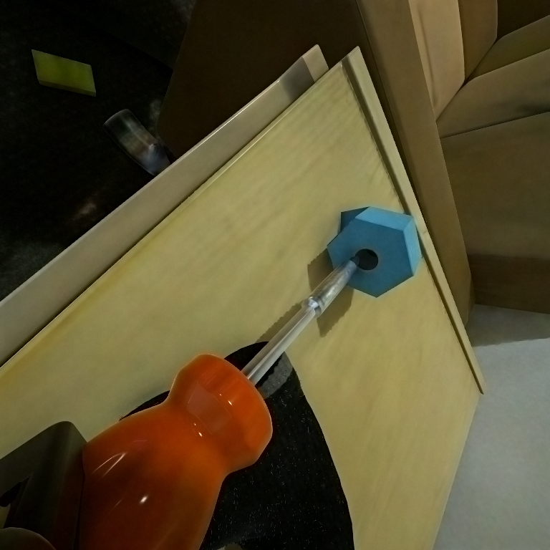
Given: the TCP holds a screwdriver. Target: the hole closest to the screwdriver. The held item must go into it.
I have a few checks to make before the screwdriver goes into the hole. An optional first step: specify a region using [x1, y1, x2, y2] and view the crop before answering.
[310, 190, 410, 290]
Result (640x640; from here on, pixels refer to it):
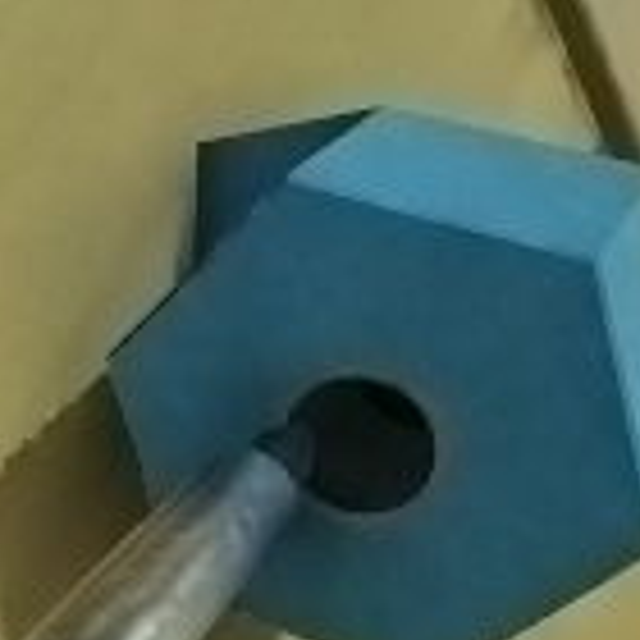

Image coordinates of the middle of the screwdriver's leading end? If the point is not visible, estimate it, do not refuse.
x=304, y=433

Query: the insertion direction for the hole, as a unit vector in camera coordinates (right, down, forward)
[0.59, -0.42, 0.69]

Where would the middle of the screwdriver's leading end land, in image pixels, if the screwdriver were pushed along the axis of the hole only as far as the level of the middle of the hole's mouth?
x=305, y=431

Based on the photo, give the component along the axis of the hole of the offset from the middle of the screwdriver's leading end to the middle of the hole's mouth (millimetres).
0.4

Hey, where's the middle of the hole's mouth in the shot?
x=357, y=446

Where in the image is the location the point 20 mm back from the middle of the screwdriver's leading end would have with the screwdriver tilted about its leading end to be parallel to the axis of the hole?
x=225, y=518
